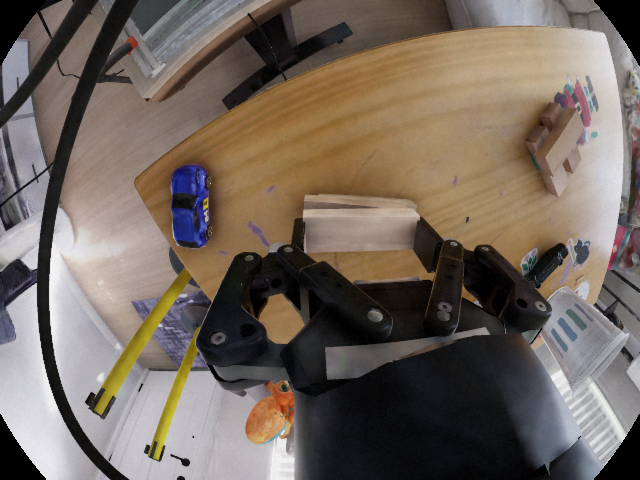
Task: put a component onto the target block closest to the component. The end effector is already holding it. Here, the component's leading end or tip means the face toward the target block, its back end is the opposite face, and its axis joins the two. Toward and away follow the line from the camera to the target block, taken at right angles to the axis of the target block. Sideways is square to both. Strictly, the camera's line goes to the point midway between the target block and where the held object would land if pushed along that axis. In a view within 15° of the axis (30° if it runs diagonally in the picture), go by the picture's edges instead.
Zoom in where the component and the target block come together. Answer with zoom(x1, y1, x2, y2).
zoom(250, 150, 430, 330)
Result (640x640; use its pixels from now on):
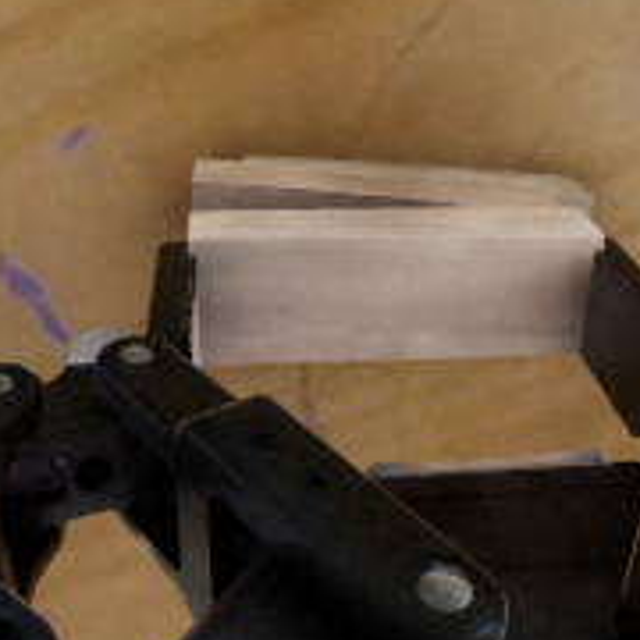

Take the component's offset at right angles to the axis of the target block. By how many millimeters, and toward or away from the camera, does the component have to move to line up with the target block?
2 mm toward the camera.

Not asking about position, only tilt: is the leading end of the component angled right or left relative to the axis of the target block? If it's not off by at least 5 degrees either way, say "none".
none

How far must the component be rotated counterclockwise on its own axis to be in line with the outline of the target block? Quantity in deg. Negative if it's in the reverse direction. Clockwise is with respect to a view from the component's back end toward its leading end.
-6

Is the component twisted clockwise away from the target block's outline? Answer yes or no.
No

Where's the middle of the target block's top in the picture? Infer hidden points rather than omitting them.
[382, 257]

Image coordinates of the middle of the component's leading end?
[387, 267]

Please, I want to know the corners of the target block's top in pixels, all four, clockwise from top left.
[190, 176], [577, 217], [549, 330], [180, 299]

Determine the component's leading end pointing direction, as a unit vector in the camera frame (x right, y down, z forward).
[-0.03, -0.46, 0.89]

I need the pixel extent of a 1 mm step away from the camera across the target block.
4.8

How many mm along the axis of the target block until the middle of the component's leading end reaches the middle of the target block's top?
1 mm

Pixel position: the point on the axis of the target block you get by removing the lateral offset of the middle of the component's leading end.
[383, 258]

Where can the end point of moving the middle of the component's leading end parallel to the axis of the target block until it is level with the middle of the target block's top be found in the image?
[387, 265]
